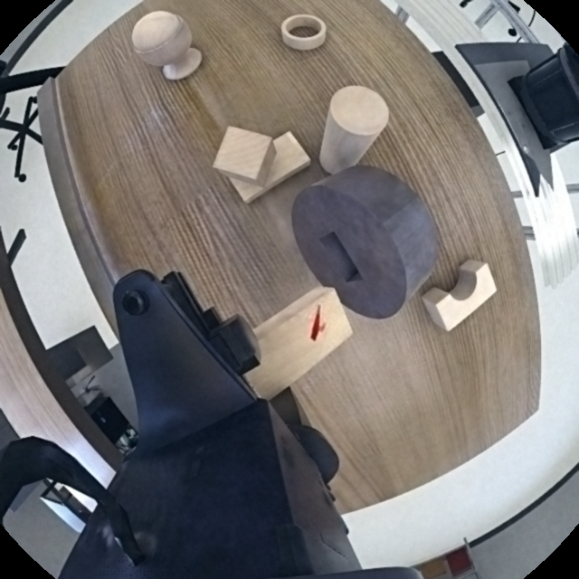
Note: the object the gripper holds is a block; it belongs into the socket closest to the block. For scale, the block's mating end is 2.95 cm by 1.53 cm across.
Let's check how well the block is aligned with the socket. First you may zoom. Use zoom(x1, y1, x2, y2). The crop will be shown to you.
zoom(180, 130, 470, 420)
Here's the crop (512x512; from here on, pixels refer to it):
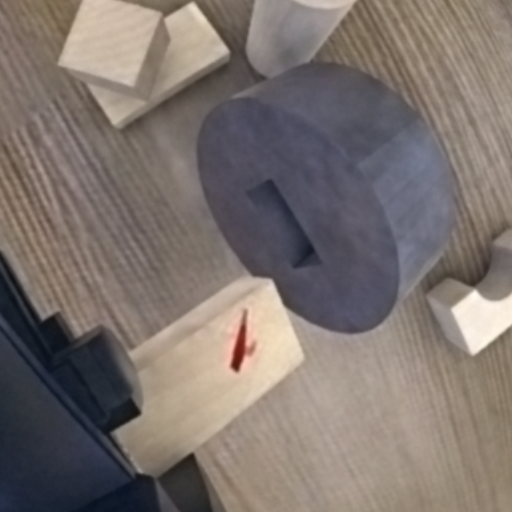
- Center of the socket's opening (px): (283, 226)
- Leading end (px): (275, 316)
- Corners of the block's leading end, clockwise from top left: (242, 274), (273, 276), (307, 359), (276, 350)
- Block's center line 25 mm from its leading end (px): (214, 363)
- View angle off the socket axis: 58°
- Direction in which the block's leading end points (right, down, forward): [0.77, -0.51, 0.38]
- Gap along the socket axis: 0.0236 m
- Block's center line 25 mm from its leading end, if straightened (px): (214, 367)
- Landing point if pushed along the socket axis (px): (324, 274)

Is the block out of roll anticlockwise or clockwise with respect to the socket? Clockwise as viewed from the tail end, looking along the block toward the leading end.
Clockwise

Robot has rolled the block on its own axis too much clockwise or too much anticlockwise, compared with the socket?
clockwise

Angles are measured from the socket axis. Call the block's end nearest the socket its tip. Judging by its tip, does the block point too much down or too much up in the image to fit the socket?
down

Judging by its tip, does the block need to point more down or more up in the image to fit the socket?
up

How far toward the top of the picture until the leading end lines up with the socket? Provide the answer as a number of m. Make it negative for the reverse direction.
0.0209

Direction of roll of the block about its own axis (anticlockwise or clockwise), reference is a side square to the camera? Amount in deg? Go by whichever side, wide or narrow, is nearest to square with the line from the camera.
29° clockwise

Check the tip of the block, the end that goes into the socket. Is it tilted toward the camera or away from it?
Away from it

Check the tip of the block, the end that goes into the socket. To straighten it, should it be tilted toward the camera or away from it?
Toward the camera

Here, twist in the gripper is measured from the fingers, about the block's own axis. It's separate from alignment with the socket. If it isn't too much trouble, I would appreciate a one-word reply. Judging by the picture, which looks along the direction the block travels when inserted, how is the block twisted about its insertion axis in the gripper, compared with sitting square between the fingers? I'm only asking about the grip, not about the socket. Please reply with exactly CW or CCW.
CW

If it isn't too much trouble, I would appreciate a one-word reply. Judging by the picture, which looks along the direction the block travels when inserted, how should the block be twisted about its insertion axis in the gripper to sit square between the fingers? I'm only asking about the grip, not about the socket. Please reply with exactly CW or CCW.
CCW
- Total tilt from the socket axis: 5°
